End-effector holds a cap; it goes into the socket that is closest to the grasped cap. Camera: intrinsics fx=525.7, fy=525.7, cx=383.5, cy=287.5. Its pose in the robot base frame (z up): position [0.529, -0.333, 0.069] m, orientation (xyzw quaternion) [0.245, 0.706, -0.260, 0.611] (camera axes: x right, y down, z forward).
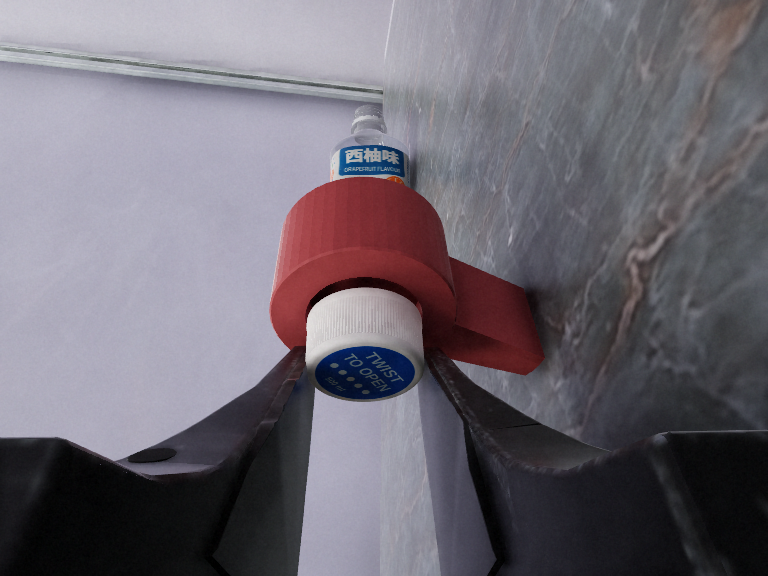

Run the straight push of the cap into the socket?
No. Tilt the cap's rear end 4° to the near side, pivoting on its leading end. Then slide it straight in.
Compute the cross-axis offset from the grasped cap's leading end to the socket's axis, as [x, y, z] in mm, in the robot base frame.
[0.1, 0.0, 0.1]
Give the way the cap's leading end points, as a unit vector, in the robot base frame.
[-0.02, -1.00, 0.01]
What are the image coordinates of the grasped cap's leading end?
[364, 324]
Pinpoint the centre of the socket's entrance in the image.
[364, 319]
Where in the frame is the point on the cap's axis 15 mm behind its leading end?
[365, 372]
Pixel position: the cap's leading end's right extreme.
[421, 323]
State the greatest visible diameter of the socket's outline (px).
117 px
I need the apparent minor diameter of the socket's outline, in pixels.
77 px
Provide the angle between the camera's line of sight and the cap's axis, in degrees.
53°
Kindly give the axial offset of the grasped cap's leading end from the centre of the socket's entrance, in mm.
2.0 mm
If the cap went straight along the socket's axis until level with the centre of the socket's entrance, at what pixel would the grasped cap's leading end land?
[364, 318]
